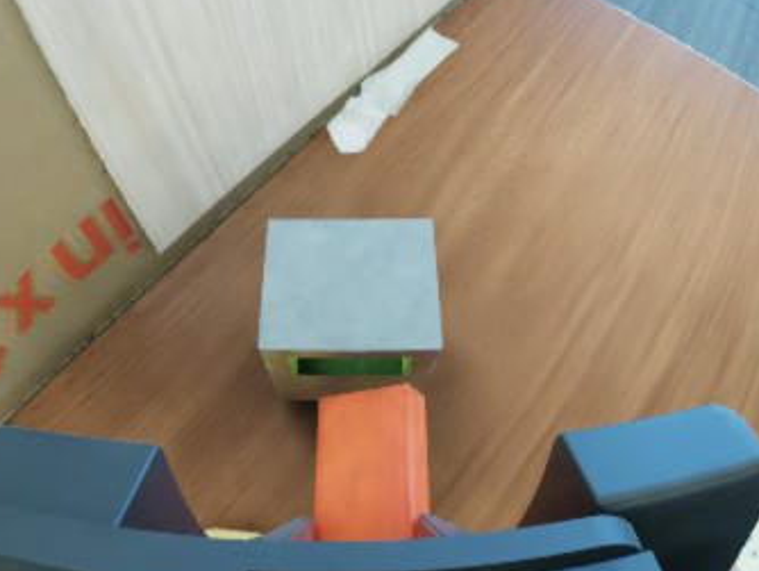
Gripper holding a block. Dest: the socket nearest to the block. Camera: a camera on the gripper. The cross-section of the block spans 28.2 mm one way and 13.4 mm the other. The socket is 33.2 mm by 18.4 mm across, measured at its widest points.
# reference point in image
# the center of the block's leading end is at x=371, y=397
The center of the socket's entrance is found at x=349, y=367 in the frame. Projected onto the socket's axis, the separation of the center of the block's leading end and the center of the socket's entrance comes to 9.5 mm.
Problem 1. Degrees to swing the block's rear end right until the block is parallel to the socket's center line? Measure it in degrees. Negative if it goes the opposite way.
0

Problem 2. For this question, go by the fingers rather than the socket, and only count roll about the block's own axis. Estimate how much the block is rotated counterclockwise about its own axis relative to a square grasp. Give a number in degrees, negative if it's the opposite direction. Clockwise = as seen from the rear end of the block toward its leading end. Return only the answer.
26

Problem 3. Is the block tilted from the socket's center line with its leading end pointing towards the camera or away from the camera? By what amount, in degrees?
away, 5°

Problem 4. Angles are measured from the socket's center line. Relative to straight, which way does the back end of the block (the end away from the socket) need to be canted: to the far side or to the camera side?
Far side

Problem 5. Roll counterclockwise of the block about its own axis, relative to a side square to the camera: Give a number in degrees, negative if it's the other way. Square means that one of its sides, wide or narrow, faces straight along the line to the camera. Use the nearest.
26

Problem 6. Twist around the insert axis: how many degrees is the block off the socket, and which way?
28°, counterclockwise

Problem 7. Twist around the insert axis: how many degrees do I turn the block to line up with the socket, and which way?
28°, clockwise
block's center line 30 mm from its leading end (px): x=371, y=496
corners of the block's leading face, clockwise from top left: x=318, y=397, x=407, y=382, x=425, y=396, x=340, y=409
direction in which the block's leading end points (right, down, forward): [0.03, -0.73, 0.68]
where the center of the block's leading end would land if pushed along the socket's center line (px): x=371, y=367
